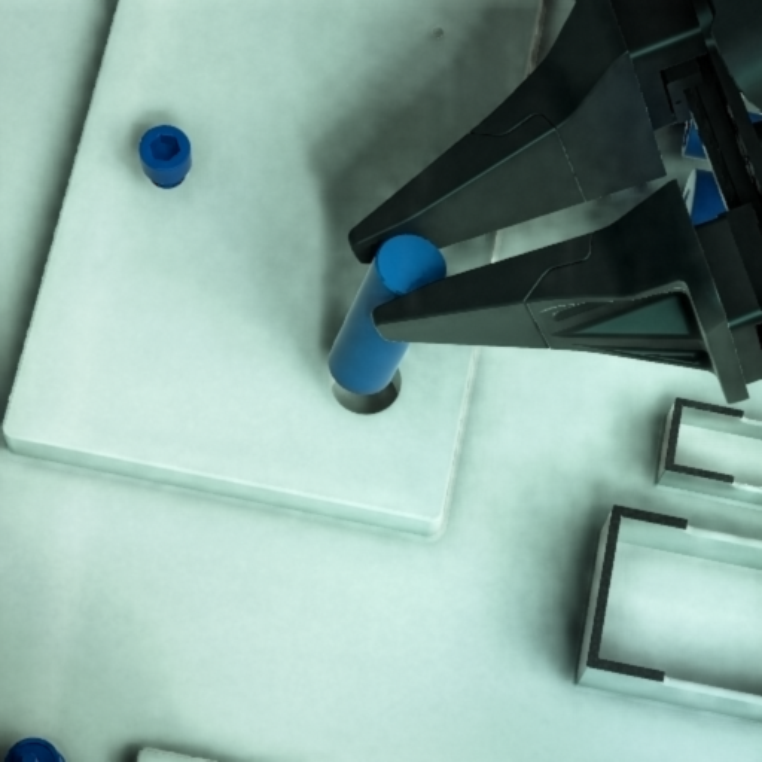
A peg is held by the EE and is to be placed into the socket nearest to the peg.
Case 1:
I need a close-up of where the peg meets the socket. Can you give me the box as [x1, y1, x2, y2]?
[210, 230, 460, 480]
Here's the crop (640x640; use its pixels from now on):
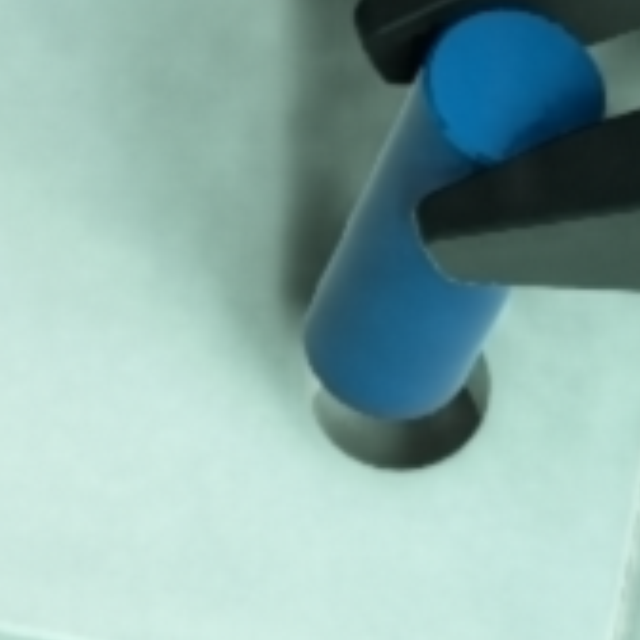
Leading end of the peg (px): (386, 344)
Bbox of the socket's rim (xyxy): [308, 300, 488, 468]
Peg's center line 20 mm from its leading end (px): (436, 245)
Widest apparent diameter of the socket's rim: 180 px
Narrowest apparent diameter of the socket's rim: 168 px
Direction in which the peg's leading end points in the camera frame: [-0.23, 0.43, 0.87]
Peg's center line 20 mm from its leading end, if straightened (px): (393, 265)
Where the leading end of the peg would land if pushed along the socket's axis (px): (382, 383)
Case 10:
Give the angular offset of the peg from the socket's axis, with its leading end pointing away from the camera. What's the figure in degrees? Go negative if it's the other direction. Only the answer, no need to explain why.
-7
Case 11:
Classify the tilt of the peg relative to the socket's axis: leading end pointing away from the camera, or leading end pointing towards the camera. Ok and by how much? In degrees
7° towards
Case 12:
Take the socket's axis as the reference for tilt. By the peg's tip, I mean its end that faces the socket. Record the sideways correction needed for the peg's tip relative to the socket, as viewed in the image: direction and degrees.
Right, 10°
